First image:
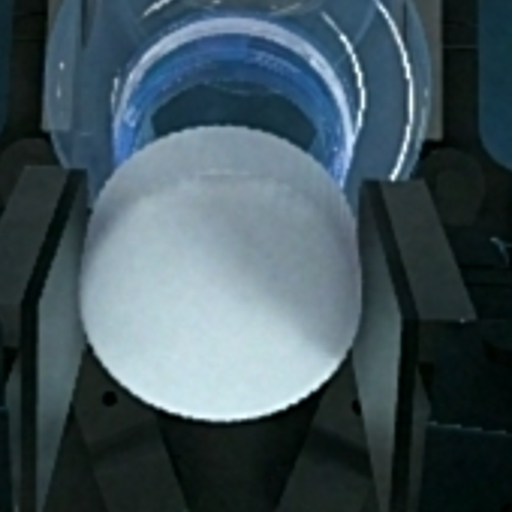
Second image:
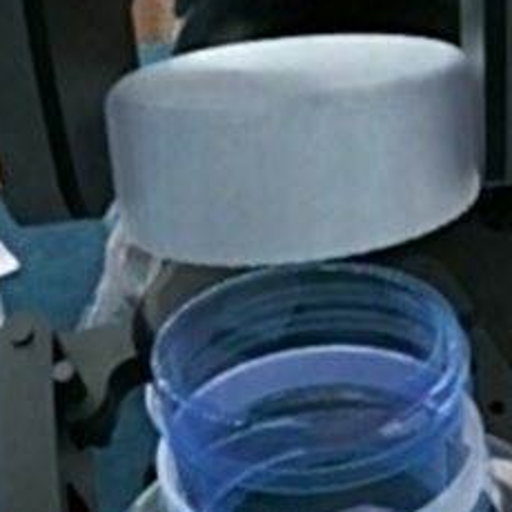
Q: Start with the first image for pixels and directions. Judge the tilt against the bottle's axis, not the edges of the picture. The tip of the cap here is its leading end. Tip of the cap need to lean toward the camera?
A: No
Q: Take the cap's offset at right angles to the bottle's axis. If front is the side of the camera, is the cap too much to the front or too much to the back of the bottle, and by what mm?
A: Too much to the back, 5.0 mm.
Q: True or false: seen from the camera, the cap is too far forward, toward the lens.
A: False
